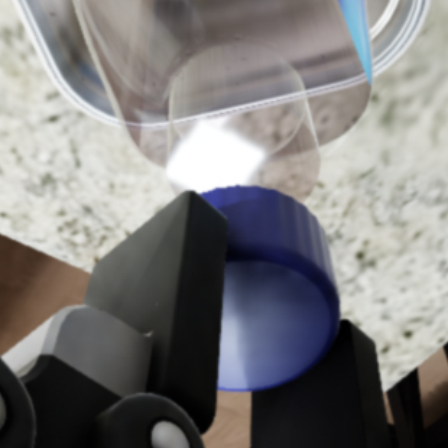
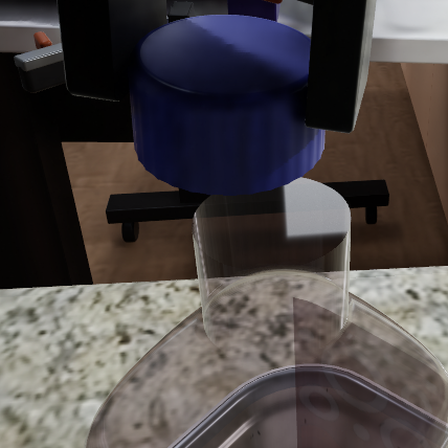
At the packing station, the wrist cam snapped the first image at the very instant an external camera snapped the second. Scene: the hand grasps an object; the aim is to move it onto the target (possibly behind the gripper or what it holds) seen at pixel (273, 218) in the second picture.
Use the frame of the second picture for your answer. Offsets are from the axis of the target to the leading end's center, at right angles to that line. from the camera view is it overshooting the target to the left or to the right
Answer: to the left
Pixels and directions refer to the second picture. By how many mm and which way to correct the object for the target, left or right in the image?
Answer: 5.8 mm right
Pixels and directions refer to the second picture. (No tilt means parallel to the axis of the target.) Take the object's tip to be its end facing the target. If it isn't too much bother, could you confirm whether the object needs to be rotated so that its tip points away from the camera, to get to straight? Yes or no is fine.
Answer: No
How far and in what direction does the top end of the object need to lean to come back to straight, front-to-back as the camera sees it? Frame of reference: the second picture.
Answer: 4° away from the camera
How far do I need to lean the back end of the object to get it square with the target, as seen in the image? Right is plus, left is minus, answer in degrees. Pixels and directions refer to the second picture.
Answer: -2°
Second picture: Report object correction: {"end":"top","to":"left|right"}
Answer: {"end":"top","to":"left"}
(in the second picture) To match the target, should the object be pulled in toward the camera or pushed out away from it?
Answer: Pulled in
